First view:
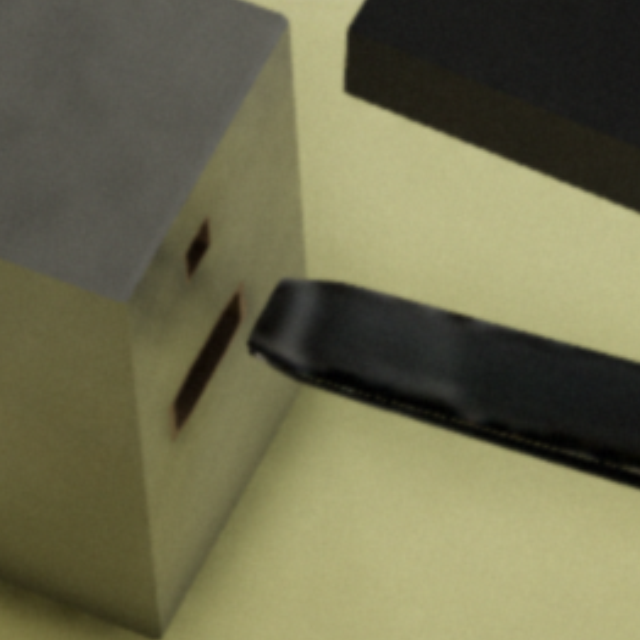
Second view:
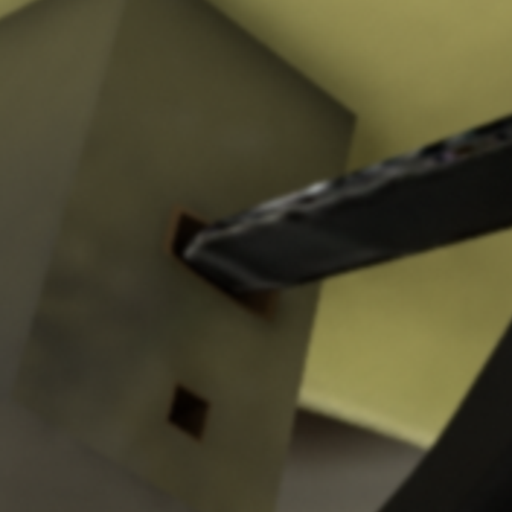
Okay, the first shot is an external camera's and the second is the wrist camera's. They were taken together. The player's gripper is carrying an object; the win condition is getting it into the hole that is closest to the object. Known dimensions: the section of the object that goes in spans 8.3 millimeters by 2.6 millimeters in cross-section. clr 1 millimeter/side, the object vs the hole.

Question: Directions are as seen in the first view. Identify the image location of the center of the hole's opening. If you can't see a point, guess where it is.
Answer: (207, 361)
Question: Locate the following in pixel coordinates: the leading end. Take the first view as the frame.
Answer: (265, 316)
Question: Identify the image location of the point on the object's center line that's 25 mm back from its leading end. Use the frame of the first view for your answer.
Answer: (594, 412)
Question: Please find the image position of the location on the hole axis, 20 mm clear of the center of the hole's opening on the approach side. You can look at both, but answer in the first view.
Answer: (471, 458)
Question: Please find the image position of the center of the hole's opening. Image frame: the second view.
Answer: (223, 263)
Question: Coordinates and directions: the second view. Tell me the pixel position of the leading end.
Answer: (214, 266)
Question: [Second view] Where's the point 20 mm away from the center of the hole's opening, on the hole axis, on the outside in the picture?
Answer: (409, 183)
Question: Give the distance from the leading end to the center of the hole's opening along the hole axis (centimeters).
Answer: 0.31 cm
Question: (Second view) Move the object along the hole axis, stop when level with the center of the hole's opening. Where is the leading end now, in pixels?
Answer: (186, 278)
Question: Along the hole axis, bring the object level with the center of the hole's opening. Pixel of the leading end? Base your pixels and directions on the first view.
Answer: (224, 301)
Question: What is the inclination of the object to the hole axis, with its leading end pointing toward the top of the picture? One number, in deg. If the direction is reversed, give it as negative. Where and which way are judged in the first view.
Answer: -4
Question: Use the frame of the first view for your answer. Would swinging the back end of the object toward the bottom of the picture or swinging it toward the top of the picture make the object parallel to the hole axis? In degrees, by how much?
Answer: down, 4°
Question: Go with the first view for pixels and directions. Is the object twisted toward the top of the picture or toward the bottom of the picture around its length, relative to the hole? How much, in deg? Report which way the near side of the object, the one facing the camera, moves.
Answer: down, 1°
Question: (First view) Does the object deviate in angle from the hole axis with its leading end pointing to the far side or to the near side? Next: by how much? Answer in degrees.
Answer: far side, 6°
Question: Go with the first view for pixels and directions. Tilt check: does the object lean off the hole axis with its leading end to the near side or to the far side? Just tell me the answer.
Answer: far side
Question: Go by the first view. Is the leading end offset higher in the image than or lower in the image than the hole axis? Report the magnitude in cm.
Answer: higher, 0.44 cm
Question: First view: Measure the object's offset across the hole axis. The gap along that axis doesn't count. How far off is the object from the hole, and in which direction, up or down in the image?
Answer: 4.4 mm up
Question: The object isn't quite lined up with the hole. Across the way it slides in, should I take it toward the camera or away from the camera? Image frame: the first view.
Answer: away
